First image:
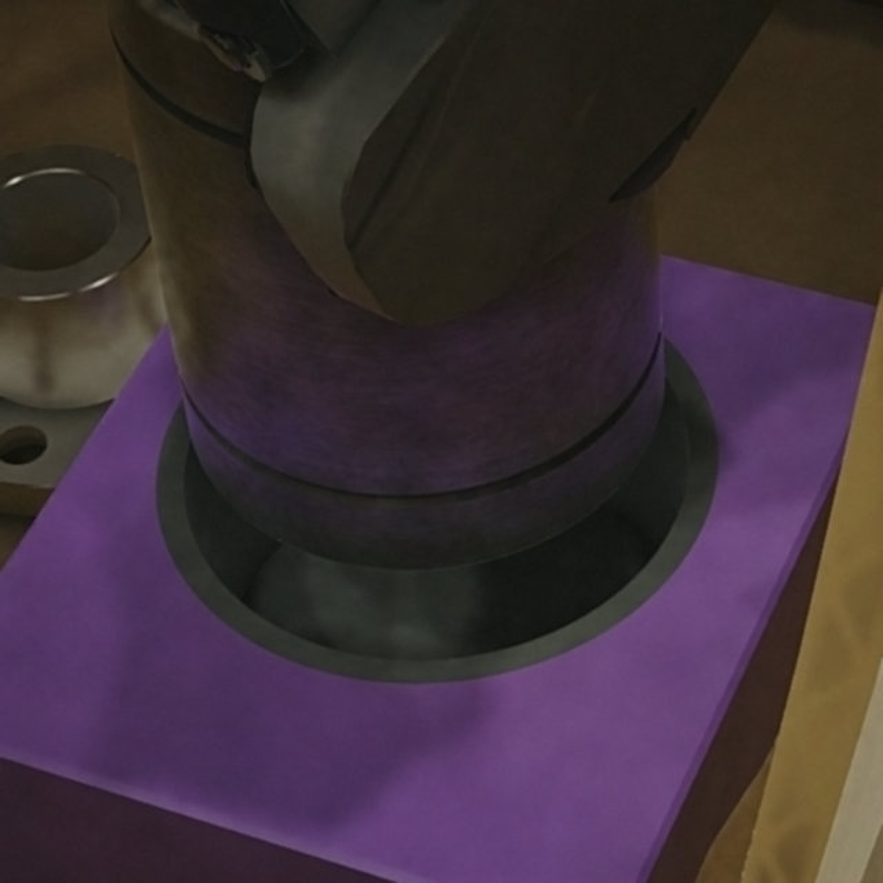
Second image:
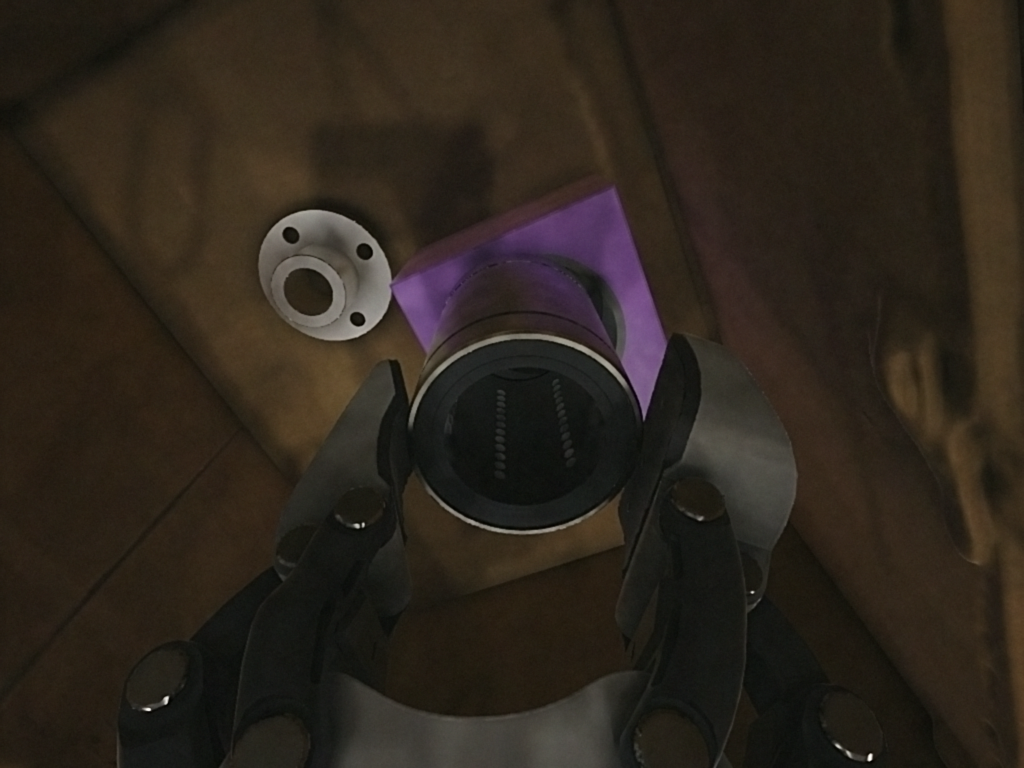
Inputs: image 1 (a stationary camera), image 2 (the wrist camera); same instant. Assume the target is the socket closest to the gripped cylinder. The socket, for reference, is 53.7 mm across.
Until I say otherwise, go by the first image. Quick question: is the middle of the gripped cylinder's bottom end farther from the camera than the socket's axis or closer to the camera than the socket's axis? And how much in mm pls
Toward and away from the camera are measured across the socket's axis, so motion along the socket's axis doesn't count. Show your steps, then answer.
The first image: leading end at (425, 389), socket at (435, 461)
The second image: leading end at (518, 330), socket at (538, 341)
Let g be the gap along the axis, d the offset away from the first image's camera, and s the offset to the right in the first image
s ≈ -0.1 mm
In the first image it looks 7.7 mm out along the axis: 0.67 g + 0.74 d = 7.7
In the second image it looks -4.6 mm out along the axis: 0.37 g - 0.65 d - 0.67 s = -4.6
Solving: g = 2.2 mm, d = 8.4 mm
So: farther, 8.4 mm
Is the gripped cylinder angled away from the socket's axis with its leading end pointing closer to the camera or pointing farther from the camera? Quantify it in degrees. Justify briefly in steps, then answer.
Leading end at (425, 389)
10 mm back along its center line: (418, 325)
If it were straight, that would be at (417, 324)
The difference has a component of 0.8 px closer to the camera
At about 6.78 px/mm, that's 0.8 / 6.78 = 0.1 mm
Its back end leans asin(0.1 / 10) = 1° that way, so its leading end points farther from the camera
So: farther, 1°
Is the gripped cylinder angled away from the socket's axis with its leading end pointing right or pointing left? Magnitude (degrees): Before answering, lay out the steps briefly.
Leading end at (425, 389)
10 mm back along its center line: (418, 325)
If it were straight, that would be at (417, 324)
The difference has a component of 0.7 px right
At about 9.53 px/mm, that's 0.7 / 9.53 = 0.1 mm
Its back end leans asin(0.1 / 10) = 1° that way, so its leading end points left
So: left, 1°
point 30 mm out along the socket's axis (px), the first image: (409, 259)
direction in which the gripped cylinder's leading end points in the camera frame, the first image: [0.08, 0.66, 0.74]
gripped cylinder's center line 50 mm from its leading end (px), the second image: (522, 399)
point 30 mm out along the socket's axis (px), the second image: (542, 379)
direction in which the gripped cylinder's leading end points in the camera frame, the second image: [-0.01, -0.44, 0.90]
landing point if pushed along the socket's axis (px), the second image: (518, 327)
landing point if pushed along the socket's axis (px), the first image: (427, 404)
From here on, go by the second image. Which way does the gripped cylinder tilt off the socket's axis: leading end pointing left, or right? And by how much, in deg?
left, 1°
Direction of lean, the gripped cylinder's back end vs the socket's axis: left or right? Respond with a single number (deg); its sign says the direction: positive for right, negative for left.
1
